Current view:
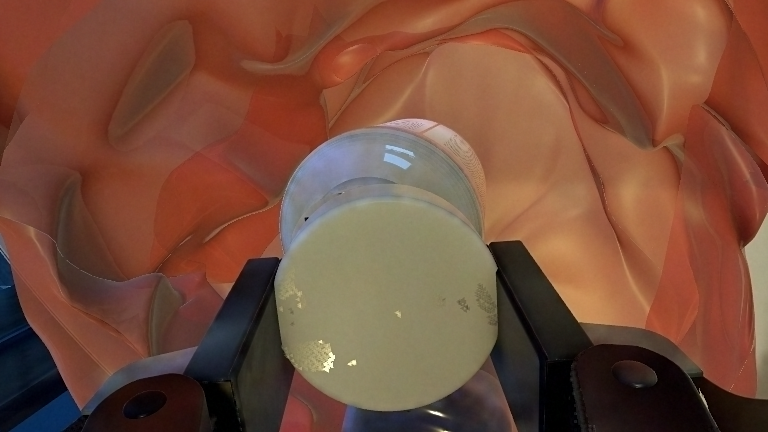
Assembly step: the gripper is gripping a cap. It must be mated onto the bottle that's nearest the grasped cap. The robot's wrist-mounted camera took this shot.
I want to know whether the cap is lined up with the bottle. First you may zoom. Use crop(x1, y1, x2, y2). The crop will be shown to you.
crop(230, 10, 650, 430)
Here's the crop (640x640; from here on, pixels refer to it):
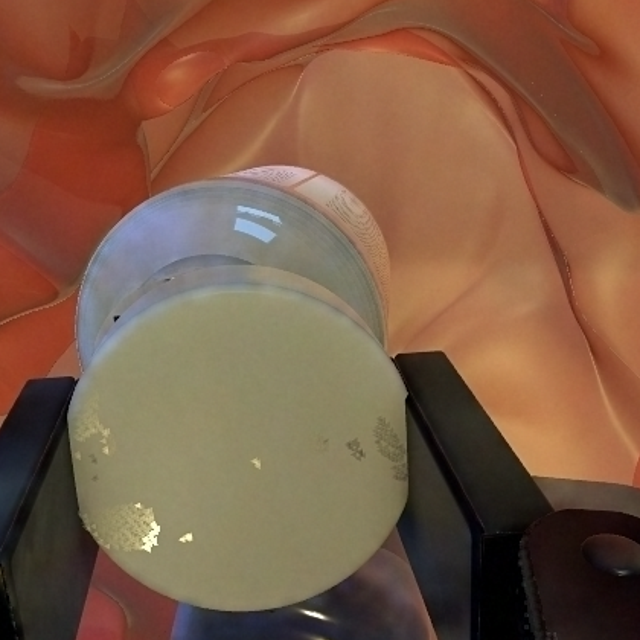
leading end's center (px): (239, 420)
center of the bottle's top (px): (190, 381)
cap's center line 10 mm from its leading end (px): (240, 453)
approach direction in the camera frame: [0.21, -0.22, 0.95]
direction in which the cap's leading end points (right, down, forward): [0.00, -0.23, 0.97]
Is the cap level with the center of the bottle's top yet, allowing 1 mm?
no
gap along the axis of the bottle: 15.0 mm
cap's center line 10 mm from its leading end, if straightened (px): (222, 452)
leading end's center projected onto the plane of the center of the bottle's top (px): (260, 383)
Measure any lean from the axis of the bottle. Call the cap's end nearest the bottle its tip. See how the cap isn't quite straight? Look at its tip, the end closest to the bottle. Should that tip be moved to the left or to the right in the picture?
Right
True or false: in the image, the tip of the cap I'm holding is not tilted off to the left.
False
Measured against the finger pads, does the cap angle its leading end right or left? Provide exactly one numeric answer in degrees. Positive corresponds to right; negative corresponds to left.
0
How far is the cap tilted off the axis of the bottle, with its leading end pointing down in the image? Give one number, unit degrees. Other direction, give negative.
0
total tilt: 12°
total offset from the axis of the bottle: 10.4 mm
